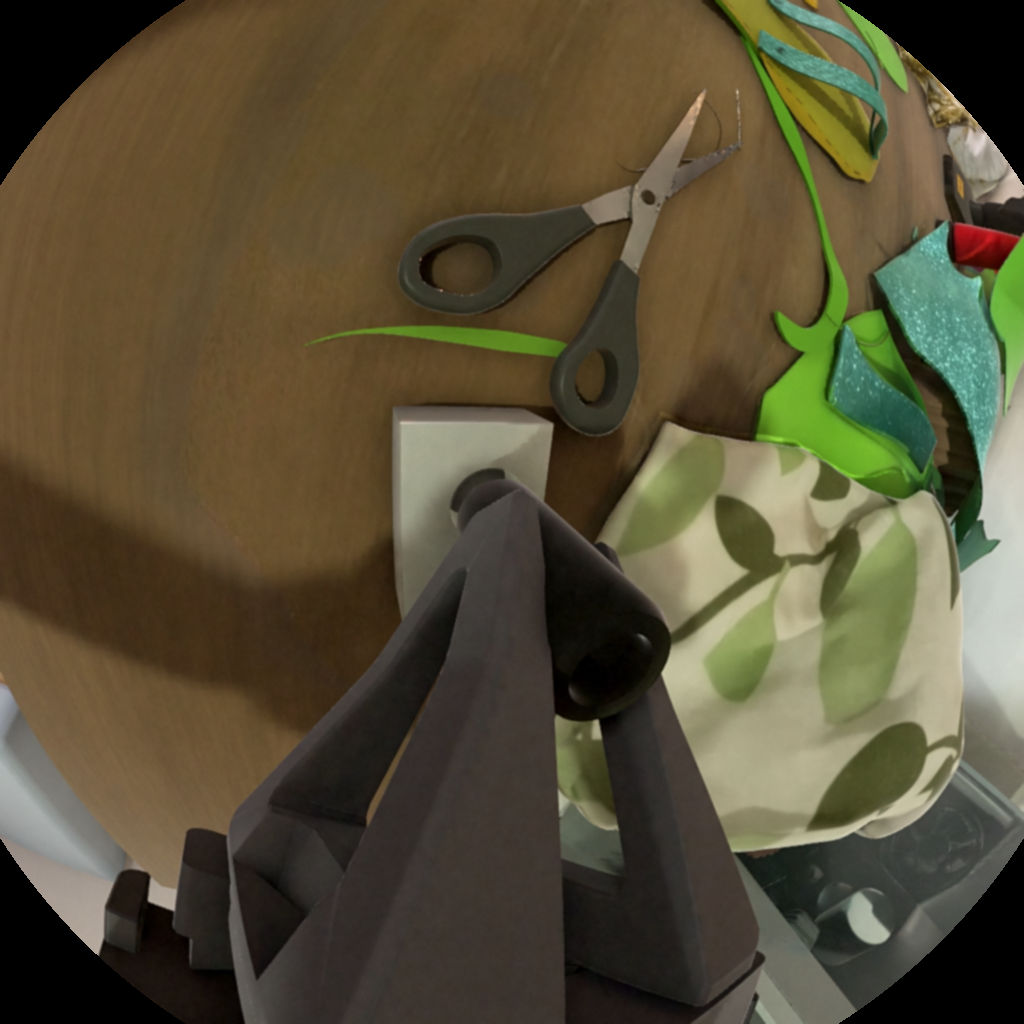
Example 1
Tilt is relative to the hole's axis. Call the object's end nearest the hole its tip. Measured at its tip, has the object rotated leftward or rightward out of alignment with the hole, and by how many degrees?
Rightward, 2°
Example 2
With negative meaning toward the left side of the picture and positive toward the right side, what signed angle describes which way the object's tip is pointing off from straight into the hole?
+2°
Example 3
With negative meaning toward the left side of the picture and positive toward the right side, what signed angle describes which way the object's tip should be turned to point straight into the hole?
-2°
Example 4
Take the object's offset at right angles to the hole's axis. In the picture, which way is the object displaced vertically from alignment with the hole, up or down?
Up
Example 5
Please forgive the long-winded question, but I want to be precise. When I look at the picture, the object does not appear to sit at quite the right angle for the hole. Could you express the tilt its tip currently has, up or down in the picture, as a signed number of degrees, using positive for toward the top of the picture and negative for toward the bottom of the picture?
-4°
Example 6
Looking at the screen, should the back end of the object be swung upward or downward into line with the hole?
downward
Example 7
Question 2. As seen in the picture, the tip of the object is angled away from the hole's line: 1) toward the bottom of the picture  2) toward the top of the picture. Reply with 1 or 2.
1
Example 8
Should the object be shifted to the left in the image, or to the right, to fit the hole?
It should be shifted to the right.
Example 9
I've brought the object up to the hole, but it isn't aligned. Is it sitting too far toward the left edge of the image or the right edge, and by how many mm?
The left edge, 3 mm
